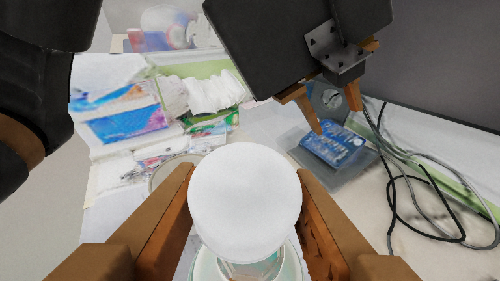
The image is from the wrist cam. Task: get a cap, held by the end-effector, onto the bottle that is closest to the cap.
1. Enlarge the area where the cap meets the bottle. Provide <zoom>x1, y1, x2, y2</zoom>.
<zoom>140, 80, 340, 280</zoom>
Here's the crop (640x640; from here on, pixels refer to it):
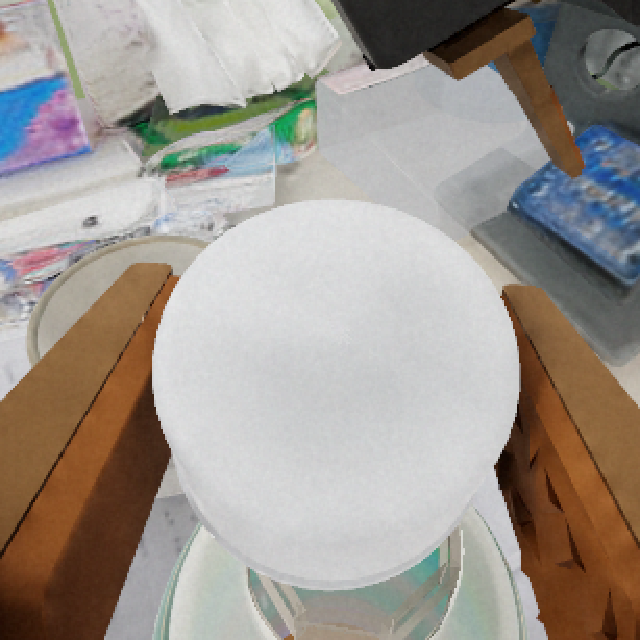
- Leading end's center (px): (332, 408)
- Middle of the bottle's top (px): (356, 504)
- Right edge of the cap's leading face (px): (484, 422)
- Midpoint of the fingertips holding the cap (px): (335, 332)
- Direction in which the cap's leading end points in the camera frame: [-0.07, 0.65, 0.75]
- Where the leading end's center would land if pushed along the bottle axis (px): (329, 480)

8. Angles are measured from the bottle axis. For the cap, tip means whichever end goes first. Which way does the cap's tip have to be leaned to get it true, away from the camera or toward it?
Toward

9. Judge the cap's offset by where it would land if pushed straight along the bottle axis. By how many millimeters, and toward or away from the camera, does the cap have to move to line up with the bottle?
2 mm toward the camera.

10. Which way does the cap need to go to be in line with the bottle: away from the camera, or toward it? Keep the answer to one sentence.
It needs to go toward the camera.

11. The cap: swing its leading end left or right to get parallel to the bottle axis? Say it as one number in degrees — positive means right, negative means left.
2

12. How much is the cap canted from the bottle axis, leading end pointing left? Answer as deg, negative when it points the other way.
2

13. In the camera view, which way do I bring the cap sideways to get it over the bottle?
To the right
